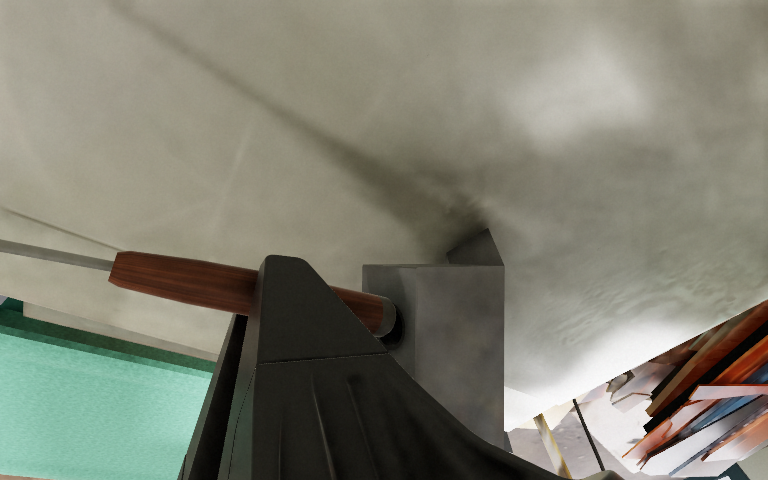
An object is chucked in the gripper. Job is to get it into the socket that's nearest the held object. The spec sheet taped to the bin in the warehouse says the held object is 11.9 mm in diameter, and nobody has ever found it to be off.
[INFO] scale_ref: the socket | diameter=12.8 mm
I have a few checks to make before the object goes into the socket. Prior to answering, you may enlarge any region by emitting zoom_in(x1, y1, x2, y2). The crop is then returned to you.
zoom_in(350, 270, 460, 380)
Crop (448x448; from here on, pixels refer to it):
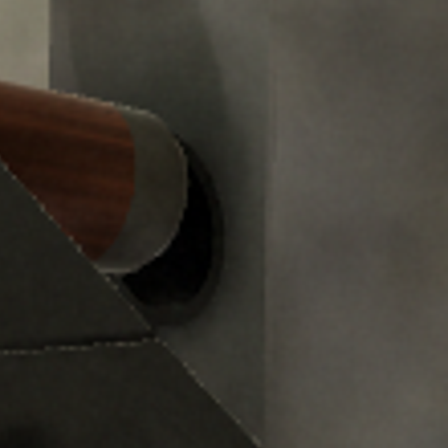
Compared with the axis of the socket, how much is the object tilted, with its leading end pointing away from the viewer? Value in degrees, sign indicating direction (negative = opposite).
-1
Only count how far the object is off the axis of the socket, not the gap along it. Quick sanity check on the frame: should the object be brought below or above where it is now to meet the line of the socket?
Below
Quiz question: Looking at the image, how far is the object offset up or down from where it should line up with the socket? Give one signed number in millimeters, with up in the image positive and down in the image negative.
+2.5 mm
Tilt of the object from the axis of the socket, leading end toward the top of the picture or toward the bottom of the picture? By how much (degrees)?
down, 14°
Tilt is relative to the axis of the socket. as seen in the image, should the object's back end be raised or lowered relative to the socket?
it should be lowered.
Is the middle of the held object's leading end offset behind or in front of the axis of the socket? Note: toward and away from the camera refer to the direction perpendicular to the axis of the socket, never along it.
in front
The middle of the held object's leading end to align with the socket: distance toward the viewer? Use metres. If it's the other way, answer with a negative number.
-0.0045
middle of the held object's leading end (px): (149, 194)
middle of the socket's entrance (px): (157, 226)
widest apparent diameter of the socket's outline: 167 px
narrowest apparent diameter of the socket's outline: 106 px
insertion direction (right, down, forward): [0.76, 0.04, 0.65]
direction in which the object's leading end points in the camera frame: [0.78, 0.26, 0.56]
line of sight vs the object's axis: 52°
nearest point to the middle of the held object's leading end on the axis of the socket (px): (116, 233)
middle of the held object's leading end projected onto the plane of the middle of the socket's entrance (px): (190, 189)
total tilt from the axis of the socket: 14°
